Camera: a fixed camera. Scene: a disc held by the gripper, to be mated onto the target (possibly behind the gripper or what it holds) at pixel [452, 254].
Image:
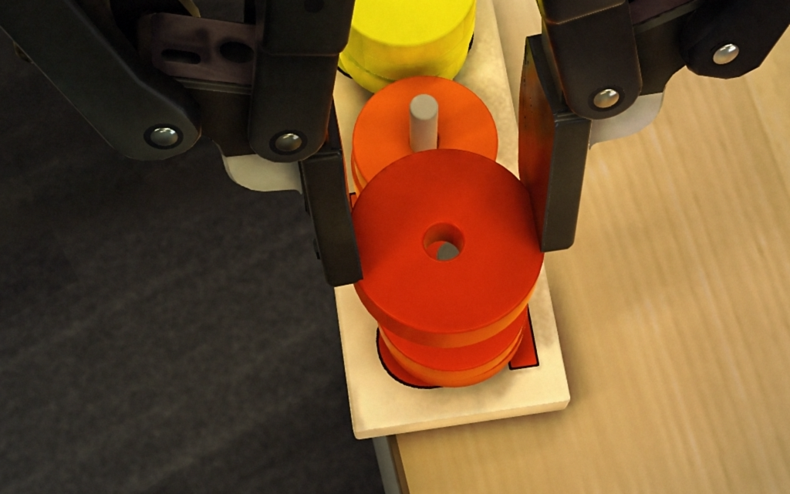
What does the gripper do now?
Move the disc 1.7 mm right and 8.9 mm away from the camera. Then push it straight on.
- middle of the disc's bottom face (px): (444, 256)
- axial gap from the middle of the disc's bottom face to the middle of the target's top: 24.5 mm
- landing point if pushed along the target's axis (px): (441, 293)
